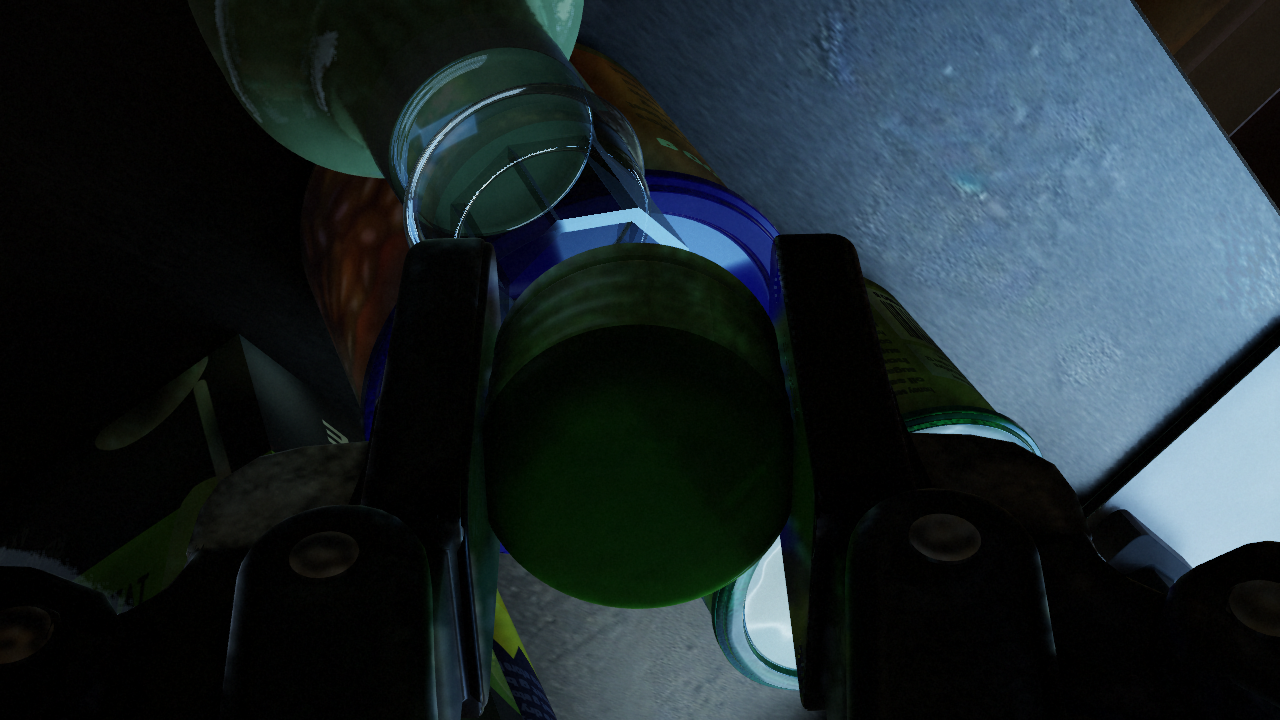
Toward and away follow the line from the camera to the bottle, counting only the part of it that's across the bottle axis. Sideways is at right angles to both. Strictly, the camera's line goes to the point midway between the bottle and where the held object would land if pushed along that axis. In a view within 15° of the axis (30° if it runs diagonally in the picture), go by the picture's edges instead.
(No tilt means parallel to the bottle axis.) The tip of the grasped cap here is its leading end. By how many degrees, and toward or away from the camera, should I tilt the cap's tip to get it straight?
24 degrees, toward the camera.
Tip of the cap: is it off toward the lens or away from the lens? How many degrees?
Away from the lens, 24°
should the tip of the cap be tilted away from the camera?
no
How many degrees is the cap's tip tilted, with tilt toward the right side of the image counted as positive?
13°
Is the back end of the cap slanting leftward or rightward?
It slants leftward.
